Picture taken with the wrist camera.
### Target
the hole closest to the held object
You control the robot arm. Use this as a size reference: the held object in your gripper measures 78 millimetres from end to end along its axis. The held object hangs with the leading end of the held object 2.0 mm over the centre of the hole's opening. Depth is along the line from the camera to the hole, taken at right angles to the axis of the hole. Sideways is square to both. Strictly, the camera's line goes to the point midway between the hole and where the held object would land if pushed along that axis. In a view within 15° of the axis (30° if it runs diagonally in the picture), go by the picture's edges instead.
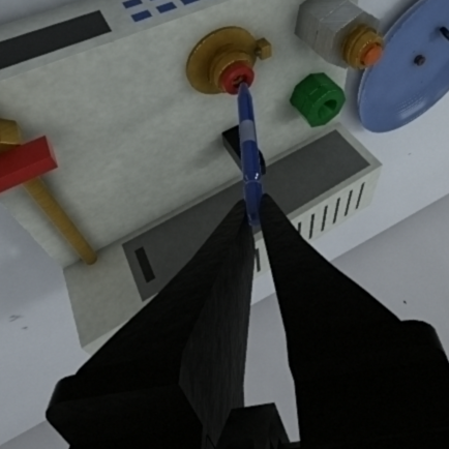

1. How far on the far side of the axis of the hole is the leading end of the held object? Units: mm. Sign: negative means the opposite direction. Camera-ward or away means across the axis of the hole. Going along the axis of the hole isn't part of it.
-0.2
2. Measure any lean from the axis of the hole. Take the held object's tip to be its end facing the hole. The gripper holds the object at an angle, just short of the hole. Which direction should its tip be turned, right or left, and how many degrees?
Left, 23 degrees
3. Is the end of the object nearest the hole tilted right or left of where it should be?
right
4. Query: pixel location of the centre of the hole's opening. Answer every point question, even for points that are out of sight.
(241, 82)
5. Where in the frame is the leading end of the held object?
(243, 84)
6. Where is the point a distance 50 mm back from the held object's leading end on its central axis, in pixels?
(250, 162)
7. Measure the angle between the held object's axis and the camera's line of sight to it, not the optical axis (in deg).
43°
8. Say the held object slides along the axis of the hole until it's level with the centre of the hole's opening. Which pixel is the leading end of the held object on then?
(241, 82)
